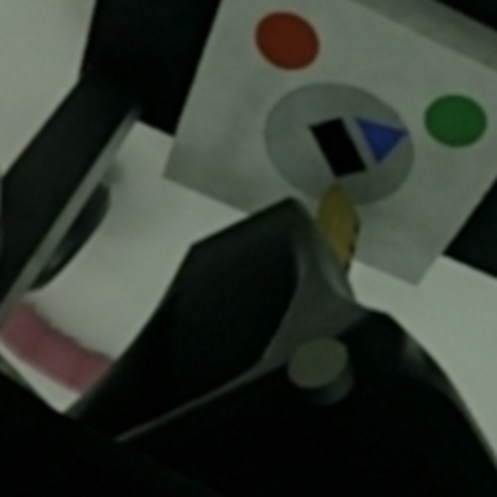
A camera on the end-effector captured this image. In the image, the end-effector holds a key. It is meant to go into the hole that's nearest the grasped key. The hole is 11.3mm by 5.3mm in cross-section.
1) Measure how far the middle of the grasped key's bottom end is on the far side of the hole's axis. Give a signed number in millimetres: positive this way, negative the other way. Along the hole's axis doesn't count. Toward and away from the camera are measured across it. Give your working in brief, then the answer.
Leading end at (344, 198), hole at (338, 148)
Gap along the axis ≈ 2.6 mm
Pushed straight in, it lands at (347, 190)
Its miss has a component of 37.5 px farther from the camera
Scale that way ≈ 3.87 px/mm
Offset = 37.5 / 3.87 = 9.7 mm
Answer: 9.7

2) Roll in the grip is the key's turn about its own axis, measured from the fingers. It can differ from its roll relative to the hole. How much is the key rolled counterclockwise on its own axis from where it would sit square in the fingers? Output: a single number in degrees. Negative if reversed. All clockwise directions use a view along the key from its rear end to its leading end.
-1

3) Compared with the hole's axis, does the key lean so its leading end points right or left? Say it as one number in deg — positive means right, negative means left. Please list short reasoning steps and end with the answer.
Leading end at (344, 198)
10 mm back along its center line: (336, 230)
If it were straight, that would be at (335, 231)
The difference has a component of 1.0 px right
At about 5.21 px/mm, that's 1.0 / 5.21 = 0.2 mm
Its rear end leans asin(0.2 / 10) = 1° that way, so its leading end points left
Answer: -1
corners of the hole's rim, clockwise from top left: (311, 127), (340, 120), (364, 168), (336, 175)
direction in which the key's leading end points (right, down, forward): [0.11, -0.64, 0.76]
